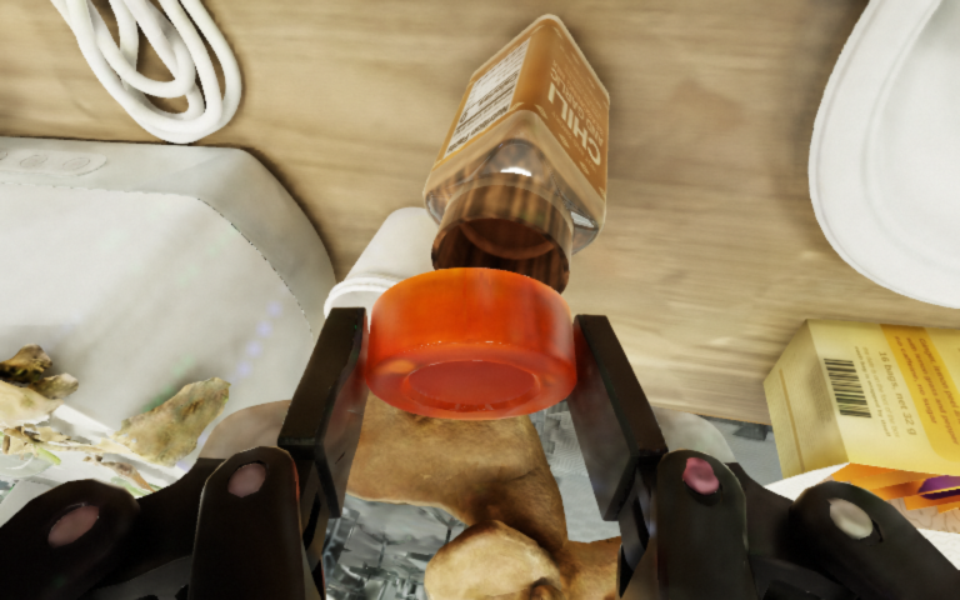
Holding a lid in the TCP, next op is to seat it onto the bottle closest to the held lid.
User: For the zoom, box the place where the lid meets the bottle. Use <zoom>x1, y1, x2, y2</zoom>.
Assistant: <zoom>310, 50, 630, 370</zoom>
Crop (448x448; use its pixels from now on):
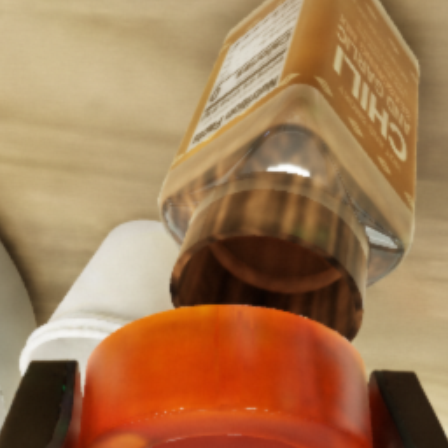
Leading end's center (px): (226, 384)
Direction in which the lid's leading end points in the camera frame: [0.00, -0.85, 0.53]
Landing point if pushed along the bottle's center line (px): (252, 281)
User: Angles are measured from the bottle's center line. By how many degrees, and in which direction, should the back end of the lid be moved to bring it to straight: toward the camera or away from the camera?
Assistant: 7°, toward the camera
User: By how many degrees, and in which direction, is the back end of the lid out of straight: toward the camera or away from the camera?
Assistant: 7°, away from the camera
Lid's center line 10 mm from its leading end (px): (226, 442)
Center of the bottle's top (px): (264, 306)
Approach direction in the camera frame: [0.19, -0.75, 0.63]
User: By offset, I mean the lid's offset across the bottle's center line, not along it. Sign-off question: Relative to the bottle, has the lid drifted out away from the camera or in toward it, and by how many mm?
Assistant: In toward the camera, 6 mm
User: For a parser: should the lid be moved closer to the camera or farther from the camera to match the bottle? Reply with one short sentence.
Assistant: It should be moved farther from the camera.
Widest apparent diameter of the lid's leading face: 279 px
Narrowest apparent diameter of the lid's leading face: 138 px
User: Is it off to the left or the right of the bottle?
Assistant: left
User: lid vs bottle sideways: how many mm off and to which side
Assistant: 3 mm, left
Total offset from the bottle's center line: 7 mm
